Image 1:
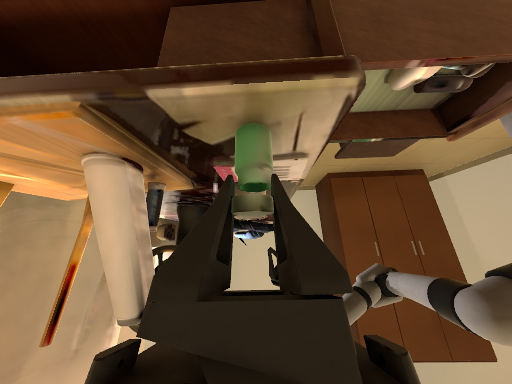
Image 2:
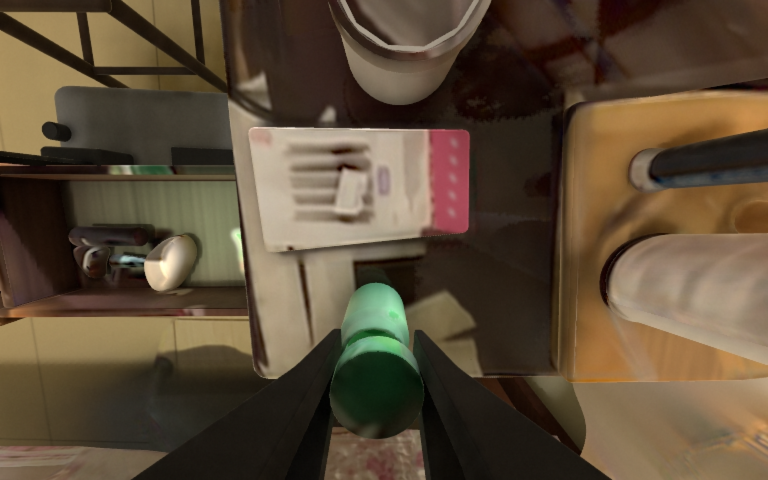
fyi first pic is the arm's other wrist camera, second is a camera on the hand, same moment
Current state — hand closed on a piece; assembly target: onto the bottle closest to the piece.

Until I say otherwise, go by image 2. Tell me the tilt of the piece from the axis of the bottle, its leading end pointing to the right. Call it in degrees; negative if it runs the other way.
-1
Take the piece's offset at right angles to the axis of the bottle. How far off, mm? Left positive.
-1.6 mm
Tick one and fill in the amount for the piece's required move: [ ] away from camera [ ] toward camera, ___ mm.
Toward camera, 1.5 mm
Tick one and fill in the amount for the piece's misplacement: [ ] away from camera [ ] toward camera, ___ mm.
Away from camera, 1.5 mm
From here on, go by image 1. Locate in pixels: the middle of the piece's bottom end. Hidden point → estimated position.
(252, 198)
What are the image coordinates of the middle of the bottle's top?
(254, 187)
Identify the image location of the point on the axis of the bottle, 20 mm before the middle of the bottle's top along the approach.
(255, 214)
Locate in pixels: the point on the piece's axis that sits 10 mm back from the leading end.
(252, 212)
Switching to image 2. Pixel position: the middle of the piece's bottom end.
(377, 375)
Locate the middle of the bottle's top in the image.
(373, 357)
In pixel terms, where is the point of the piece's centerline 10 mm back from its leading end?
(377, 394)
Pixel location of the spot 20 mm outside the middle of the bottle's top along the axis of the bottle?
(371, 395)
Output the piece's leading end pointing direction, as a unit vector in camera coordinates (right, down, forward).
[-0.02, -0.10, 0.99]
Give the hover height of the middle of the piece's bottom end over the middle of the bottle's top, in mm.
8.6
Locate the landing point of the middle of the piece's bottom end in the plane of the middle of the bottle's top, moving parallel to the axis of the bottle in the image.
(377, 361)
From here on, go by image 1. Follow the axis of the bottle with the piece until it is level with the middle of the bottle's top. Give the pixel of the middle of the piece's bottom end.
(252, 187)
